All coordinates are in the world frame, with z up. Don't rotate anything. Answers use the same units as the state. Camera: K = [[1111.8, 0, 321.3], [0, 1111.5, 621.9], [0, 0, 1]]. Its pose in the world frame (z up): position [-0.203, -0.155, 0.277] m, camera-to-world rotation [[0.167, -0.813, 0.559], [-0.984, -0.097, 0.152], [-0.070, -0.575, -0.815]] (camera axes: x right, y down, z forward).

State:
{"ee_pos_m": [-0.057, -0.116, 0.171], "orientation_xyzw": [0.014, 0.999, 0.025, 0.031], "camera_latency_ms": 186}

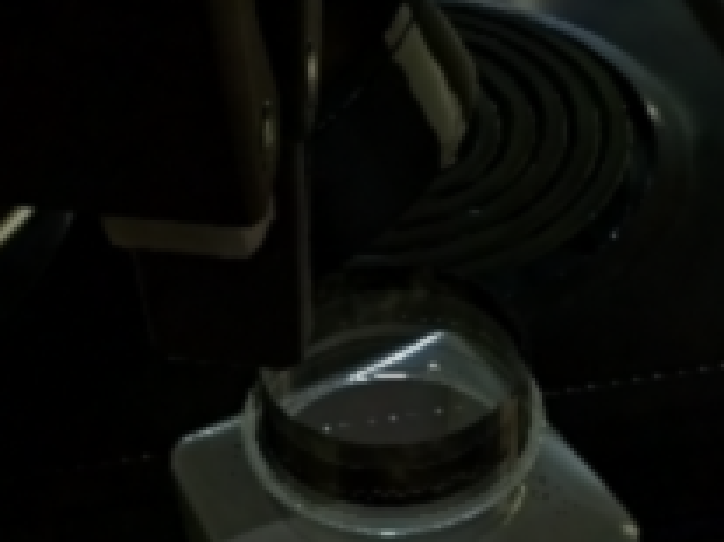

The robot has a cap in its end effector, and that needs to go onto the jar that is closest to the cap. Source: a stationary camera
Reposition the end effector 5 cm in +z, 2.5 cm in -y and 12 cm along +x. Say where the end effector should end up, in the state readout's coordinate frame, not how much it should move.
[0.063, -0.141, 0.221]
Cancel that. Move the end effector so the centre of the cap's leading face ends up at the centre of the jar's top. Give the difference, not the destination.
[0.004, -0.011, -0.035]
